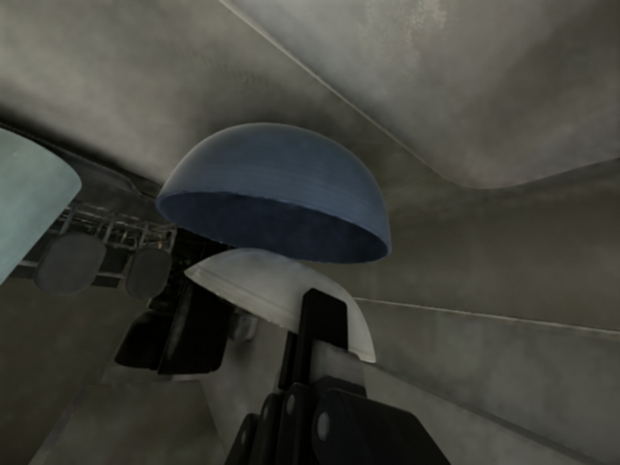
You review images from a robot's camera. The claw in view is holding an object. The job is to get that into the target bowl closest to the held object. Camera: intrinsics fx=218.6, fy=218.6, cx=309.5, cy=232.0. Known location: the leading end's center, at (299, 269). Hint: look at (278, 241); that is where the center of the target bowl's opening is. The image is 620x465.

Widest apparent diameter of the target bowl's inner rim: 233 px
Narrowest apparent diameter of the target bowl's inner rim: 54 px
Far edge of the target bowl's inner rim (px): (279, 256)
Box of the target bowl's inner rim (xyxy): [159, 192, 387, 263]
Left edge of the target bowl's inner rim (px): (172, 221)
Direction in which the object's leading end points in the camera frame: [0.40, -0.86, 0.31]
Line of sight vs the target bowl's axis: 78 degrees
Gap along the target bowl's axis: 19.7 mm
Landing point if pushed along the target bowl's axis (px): (303, 244)
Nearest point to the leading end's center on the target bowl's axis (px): (273, 265)
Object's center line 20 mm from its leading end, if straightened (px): (294, 296)
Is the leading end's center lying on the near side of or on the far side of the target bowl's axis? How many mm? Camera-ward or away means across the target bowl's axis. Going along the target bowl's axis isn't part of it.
Hard to tell from this view: somewhere between 12.0 mm to the near side and 4.0 mm to the far side. I'd look again from closer, or from another side.
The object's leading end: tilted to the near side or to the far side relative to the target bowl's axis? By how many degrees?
1 degree to the far side
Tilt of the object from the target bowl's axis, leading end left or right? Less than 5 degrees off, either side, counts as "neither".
Right
